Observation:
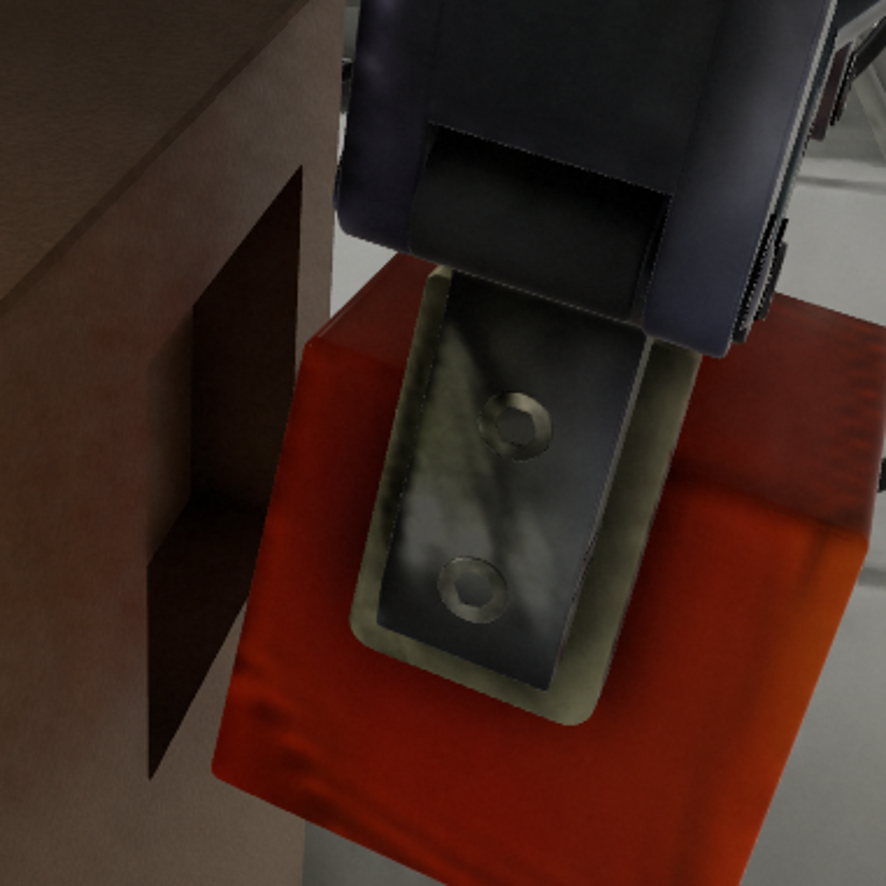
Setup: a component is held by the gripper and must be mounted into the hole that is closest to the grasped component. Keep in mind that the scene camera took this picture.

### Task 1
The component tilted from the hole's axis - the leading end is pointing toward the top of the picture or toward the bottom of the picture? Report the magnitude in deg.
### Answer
9.2° up

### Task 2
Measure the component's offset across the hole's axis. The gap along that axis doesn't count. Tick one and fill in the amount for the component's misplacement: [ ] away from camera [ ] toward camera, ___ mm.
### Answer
Toward camera, 12.5 mm

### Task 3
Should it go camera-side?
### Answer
No.

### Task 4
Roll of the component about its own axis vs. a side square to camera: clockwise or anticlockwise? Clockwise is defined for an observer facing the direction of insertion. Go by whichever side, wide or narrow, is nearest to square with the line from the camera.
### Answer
anticlockwise

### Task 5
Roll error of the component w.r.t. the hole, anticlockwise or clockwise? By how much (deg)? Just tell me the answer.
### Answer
6.0° clockwise

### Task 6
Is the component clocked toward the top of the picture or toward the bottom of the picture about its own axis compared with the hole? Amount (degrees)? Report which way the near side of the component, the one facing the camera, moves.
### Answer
6.0° up

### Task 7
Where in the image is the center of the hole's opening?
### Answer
[230, 455]

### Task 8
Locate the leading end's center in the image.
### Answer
[339, 463]

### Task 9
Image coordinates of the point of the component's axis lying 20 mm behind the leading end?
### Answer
[519, 532]

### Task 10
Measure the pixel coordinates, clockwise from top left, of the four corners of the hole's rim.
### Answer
[303, 161], [288, 519], [147, 786], [146, 365]

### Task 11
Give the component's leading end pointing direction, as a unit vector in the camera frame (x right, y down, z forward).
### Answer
[-0.89, -0.30, 0.33]

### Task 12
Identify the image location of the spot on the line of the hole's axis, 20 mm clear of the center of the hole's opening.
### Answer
[397, 490]

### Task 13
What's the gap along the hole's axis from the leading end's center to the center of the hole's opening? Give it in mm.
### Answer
15.4 mm

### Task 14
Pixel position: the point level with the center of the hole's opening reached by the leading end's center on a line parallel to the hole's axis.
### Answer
[203, 434]

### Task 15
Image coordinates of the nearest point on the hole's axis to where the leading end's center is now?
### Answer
[358, 482]

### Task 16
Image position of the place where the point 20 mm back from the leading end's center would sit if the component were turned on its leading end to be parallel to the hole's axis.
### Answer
[527, 502]

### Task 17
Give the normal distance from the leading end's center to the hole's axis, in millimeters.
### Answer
12.6
